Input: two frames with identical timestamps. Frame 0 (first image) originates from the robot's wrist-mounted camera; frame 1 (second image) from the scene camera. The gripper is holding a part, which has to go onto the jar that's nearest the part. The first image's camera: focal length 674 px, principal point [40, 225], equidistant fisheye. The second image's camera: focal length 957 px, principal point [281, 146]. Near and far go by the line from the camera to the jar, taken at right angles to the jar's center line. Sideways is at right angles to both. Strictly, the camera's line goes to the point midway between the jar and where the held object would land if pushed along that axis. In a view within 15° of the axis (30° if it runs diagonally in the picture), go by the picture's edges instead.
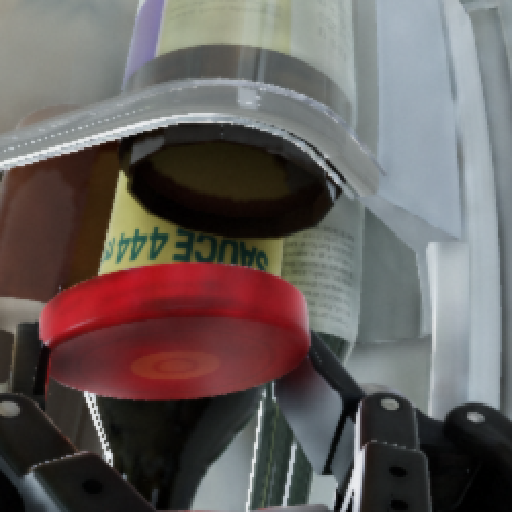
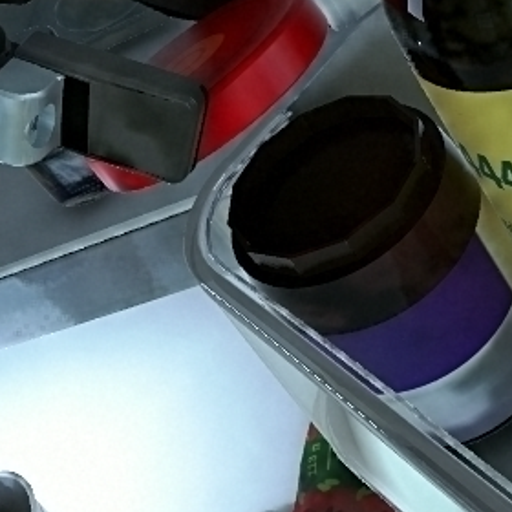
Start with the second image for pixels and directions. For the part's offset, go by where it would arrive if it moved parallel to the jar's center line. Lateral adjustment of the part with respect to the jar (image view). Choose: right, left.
Right

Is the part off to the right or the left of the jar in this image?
The left

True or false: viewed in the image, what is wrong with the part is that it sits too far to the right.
False

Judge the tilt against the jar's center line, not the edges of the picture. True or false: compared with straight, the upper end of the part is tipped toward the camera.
False

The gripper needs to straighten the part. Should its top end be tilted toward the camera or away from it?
toward

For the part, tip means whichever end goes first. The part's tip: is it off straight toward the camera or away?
Toward, by 13°.

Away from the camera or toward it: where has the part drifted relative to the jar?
Toward it

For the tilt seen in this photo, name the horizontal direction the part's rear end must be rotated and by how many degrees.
Right, 2°

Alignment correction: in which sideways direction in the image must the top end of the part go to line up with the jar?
Right

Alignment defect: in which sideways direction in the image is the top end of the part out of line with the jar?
Left
